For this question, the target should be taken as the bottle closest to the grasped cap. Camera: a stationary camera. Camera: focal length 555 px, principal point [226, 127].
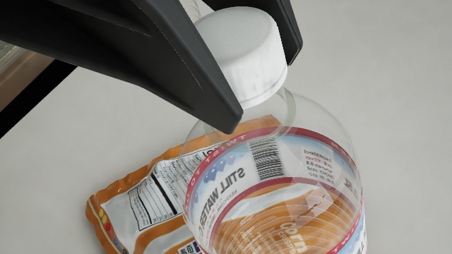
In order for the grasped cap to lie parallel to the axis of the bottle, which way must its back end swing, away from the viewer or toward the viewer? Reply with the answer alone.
Toward
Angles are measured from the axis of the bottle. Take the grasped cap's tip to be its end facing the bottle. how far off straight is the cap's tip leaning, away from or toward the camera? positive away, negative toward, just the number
-2°
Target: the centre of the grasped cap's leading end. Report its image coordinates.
[238, 75]
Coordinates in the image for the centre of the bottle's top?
[248, 112]
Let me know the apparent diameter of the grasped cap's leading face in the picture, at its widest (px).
98 px
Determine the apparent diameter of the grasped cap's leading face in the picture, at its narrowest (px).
63 px
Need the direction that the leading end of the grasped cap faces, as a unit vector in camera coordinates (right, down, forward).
[0.25, 0.68, 0.69]
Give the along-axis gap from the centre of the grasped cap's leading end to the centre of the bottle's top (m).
0.016 m
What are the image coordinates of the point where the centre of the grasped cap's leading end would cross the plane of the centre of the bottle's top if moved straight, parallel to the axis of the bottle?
[249, 113]
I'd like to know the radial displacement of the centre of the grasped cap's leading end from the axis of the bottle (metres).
0.001 m
